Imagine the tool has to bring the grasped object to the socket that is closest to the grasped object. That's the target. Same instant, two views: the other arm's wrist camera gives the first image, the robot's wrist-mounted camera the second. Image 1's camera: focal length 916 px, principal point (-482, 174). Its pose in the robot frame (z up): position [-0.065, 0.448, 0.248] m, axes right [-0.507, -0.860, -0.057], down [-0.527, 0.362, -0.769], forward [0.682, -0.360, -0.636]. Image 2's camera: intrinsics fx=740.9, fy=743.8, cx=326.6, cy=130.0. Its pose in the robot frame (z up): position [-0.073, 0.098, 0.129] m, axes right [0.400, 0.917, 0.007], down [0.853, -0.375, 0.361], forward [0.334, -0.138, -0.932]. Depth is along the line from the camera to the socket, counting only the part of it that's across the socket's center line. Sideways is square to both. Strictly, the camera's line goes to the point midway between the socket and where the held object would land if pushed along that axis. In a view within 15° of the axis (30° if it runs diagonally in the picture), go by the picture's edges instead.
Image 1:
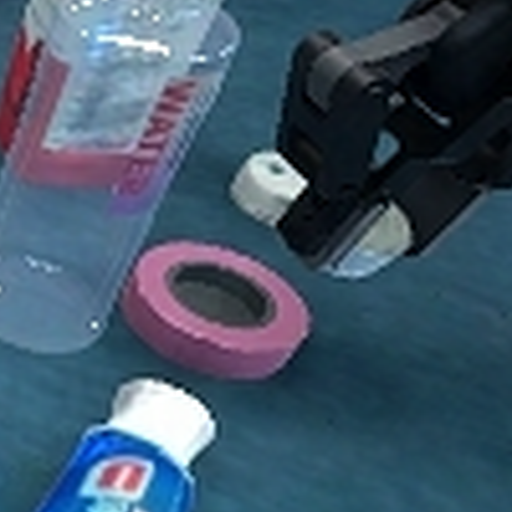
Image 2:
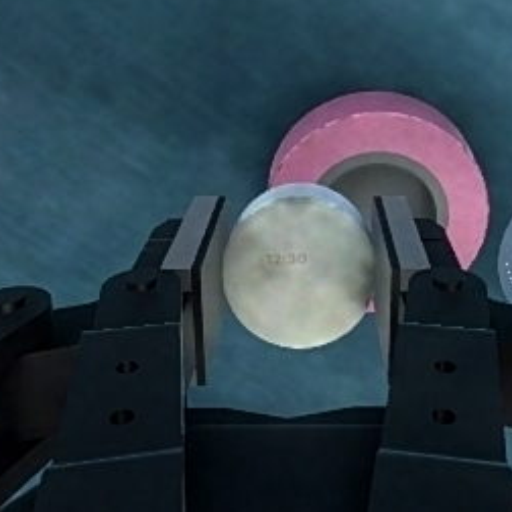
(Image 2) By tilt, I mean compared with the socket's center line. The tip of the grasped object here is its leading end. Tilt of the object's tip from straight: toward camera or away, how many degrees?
Away, 16°

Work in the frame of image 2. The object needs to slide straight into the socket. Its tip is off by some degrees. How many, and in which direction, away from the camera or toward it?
16 degrees, away from the camera.

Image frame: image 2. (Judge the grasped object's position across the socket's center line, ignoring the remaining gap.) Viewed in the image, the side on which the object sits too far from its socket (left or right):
Left

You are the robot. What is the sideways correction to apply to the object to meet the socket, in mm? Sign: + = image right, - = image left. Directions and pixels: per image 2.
+19.1 mm

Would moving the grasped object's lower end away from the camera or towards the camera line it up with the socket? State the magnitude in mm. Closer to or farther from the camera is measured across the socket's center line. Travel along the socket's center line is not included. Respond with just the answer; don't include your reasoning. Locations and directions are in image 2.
12.6 mm away
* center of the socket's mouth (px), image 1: (219, 293)
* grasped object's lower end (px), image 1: (331, 241)
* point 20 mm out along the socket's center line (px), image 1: (240, 259)
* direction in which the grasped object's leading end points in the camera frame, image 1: [0.02, 0.57, 0.82]
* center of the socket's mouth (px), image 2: (376, 218)
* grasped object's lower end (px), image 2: (301, 252)
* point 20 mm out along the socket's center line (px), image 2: (382, 256)
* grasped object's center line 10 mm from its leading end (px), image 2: (299, 264)
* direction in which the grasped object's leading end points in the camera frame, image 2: [-0.01, -0.09, 1.00]
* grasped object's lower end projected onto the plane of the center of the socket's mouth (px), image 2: (304, 180)
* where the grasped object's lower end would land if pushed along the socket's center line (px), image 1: (284, 307)
